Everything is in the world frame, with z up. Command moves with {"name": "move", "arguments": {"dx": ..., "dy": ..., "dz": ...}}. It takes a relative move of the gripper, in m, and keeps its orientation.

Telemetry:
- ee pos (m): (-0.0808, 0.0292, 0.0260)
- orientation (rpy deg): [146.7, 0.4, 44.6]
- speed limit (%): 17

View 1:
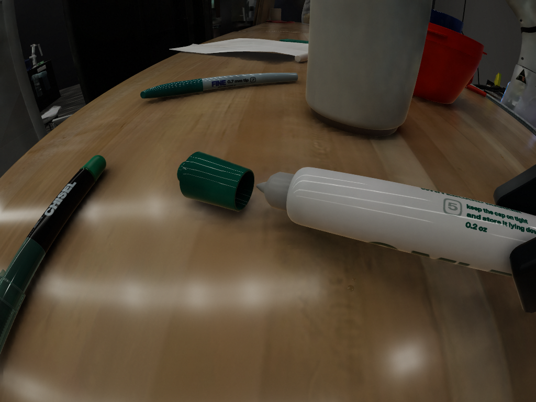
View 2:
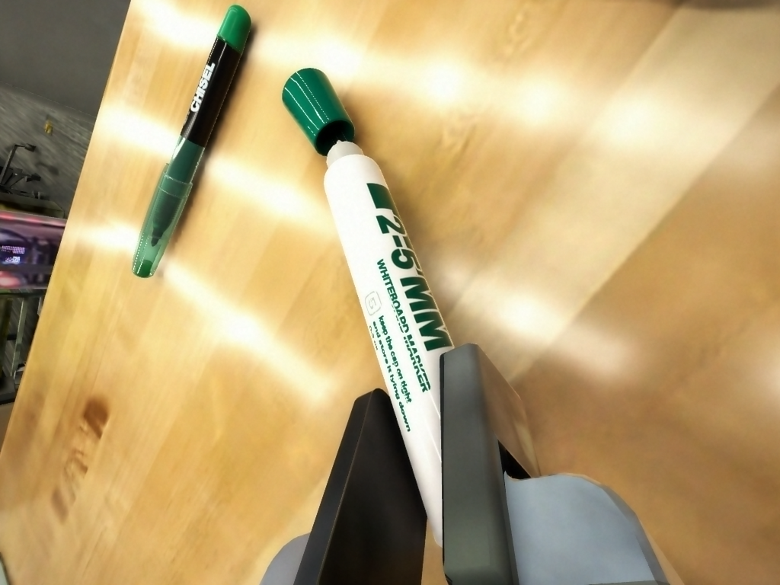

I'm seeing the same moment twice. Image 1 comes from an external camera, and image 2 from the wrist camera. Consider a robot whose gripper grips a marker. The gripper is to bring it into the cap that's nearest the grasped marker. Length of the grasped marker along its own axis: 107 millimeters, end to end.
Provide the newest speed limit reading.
17%

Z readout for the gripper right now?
0.0260 m
